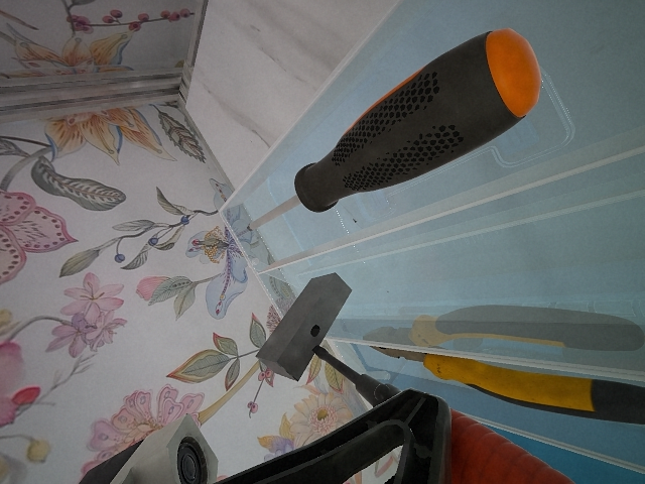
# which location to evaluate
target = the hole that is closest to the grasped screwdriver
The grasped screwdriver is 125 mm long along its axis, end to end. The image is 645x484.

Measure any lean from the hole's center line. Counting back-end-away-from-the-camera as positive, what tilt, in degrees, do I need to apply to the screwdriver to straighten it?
6 degrees
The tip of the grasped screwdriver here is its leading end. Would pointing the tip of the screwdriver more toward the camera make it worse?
No
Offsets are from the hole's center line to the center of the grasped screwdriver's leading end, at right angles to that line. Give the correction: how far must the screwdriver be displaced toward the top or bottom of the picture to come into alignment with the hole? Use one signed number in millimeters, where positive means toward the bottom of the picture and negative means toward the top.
-9 mm
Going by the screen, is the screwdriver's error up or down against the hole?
The error is down on the screen.
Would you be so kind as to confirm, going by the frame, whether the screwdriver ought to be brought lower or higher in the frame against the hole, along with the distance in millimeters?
Higher, 9 mm
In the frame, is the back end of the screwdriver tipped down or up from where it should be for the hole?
down
